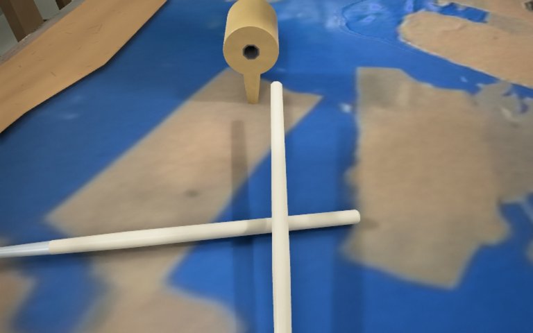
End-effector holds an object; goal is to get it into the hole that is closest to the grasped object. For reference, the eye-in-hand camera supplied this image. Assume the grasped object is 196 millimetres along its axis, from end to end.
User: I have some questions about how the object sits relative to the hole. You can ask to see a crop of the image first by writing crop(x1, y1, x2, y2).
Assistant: crop(230, 30, 340, 140)
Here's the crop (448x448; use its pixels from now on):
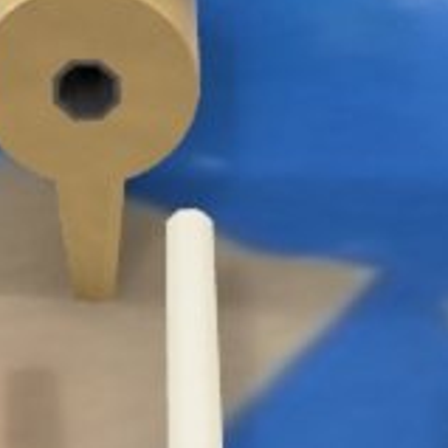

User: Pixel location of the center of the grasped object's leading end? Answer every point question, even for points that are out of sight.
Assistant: x=189, y=222

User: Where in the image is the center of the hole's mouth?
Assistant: x=86, y=90

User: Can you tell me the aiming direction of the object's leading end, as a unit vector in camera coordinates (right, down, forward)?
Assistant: [0.00, -0.79, 0.61]

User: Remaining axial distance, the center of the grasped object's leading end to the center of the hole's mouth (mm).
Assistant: 18.9 mm

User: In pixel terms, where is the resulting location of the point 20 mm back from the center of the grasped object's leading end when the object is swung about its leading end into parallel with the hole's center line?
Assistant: x=192, y=315

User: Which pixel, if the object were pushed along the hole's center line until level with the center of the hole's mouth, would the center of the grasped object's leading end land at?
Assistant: x=186, y=144

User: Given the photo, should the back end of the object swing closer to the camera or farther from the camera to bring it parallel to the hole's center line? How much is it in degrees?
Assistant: 6° closer

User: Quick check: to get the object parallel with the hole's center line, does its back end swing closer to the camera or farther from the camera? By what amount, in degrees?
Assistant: 6° closer

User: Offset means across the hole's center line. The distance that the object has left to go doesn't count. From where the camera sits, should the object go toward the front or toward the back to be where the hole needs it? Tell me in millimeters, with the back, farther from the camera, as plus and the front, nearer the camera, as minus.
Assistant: -8.6 mm

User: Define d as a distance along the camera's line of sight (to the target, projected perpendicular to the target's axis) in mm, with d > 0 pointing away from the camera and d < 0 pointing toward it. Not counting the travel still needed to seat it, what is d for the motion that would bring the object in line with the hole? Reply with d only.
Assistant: -8.6

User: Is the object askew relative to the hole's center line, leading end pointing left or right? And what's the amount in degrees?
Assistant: 0°
